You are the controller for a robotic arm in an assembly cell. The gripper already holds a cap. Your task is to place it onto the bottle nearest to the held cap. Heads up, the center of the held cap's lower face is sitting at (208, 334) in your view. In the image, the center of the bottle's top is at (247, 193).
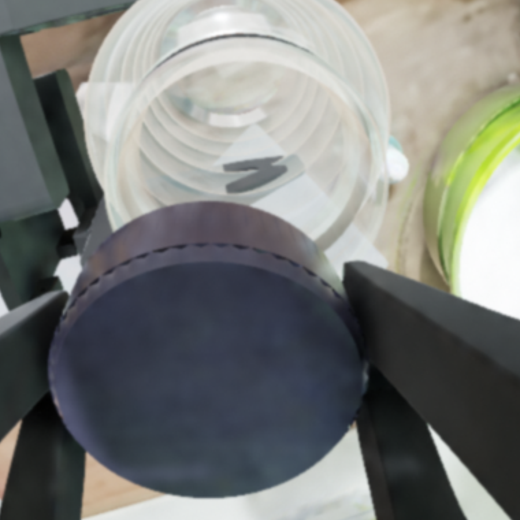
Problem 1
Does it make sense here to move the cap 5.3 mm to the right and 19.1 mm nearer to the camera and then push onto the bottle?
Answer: Yes. It's already straight, so go ahead.
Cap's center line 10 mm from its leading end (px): (208, 380)
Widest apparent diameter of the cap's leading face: 279 px
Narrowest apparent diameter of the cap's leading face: 234 px
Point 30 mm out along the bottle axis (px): (262, 325)
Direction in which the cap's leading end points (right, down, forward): [-0.02, -0.49, 0.87]
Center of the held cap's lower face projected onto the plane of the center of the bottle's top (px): (209, 322)
